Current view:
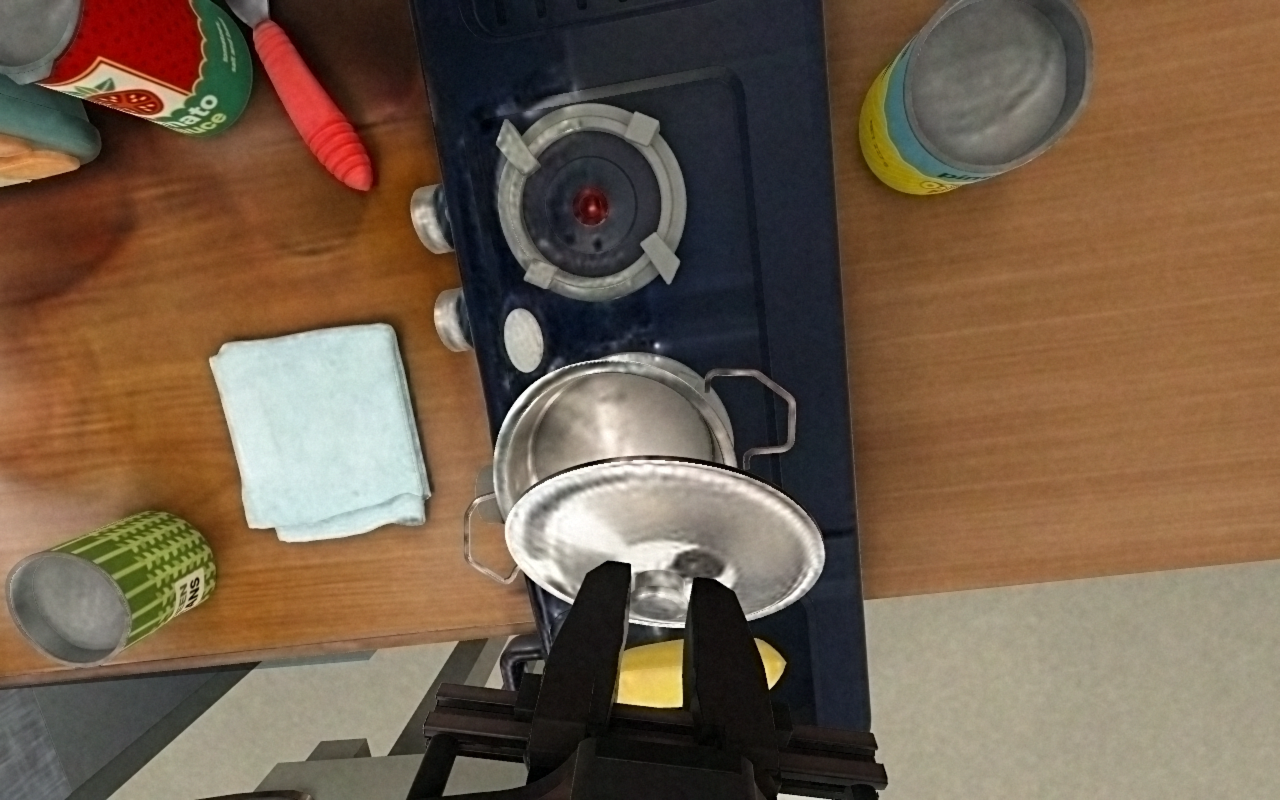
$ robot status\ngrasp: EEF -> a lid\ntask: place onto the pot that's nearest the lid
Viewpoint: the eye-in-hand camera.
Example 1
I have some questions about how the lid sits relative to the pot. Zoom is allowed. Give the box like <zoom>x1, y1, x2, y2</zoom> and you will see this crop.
<zoom>370, 180, 990, 800</zoom>
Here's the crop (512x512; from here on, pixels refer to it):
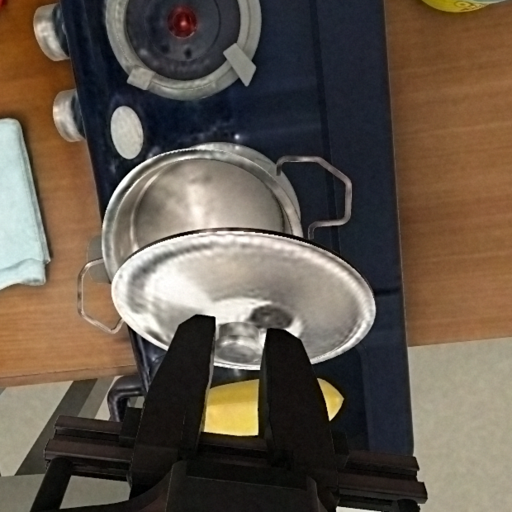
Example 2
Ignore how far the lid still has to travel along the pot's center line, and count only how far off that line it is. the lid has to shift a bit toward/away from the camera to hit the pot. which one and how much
toward, 4.8 mm
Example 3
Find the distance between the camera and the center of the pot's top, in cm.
20.1 cm
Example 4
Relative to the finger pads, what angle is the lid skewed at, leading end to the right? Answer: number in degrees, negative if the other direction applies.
0.4
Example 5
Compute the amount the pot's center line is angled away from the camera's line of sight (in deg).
21.7°
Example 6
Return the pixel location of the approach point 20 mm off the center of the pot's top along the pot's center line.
(193, 268)
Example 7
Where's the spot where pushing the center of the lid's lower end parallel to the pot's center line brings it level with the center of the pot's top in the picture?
(243, 270)
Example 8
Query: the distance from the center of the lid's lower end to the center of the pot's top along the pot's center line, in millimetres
36.7 mm
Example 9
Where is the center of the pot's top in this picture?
(199, 251)
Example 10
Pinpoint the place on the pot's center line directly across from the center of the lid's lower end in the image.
(187, 286)
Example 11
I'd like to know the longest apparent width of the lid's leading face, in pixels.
264 px
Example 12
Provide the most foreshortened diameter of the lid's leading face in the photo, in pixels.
138 px
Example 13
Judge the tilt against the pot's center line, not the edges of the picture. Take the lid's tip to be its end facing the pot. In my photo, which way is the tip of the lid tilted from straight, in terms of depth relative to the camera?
Toward the camera
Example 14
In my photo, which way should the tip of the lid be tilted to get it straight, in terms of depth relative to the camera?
Away from the camera
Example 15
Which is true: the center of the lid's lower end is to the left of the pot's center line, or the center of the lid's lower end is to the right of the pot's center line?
right
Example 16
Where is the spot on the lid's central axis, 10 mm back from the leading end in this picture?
(239, 335)
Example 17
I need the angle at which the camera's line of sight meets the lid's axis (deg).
60.5°
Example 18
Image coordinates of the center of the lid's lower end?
(241, 309)
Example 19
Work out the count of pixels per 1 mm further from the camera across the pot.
2.1
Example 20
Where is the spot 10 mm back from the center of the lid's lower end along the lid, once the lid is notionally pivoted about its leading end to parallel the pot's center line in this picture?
(240, 323)
